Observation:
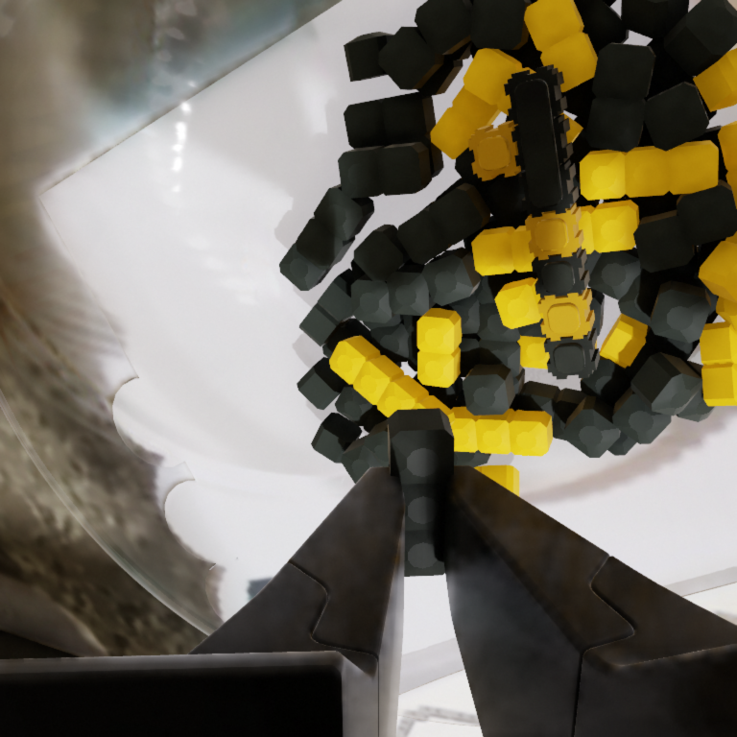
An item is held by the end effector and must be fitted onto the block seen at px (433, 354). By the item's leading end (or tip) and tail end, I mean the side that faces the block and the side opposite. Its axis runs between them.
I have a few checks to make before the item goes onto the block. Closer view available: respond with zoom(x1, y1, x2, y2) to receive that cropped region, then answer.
zoom(270, 290, 630, 650)
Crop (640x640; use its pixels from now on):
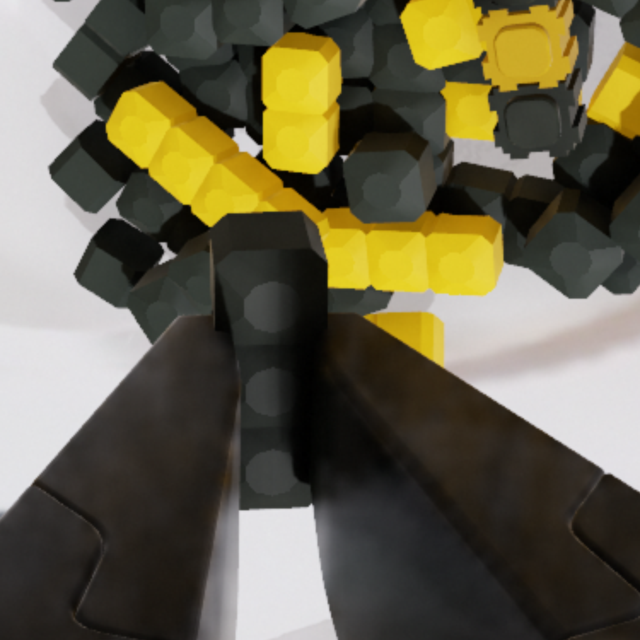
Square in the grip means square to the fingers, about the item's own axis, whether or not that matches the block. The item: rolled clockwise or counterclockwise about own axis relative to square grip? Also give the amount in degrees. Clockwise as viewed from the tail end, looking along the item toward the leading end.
1° counterclockwise
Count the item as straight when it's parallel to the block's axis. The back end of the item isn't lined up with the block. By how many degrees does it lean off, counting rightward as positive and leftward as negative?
+23°
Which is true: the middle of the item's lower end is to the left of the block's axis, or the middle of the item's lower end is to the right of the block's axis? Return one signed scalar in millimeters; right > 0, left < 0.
11
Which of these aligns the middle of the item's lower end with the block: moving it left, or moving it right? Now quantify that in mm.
11 mm left
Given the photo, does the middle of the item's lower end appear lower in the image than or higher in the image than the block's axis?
Lower
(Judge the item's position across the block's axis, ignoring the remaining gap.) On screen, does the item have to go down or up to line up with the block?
Up
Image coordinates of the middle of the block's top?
x=292, y=114
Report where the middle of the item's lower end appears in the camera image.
x=263, y=341
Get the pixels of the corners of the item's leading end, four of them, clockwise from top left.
x=209, y=213, x=318, y=209, x=314, y=458, x=213, y=462
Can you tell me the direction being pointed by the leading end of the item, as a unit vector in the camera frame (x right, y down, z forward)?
[-0.03, -0.38, 0.92]
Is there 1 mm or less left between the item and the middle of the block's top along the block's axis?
No
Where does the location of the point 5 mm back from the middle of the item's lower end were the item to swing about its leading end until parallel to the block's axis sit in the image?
x=244, y=372
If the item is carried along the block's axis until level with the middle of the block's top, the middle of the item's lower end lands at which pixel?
x=387, y=143
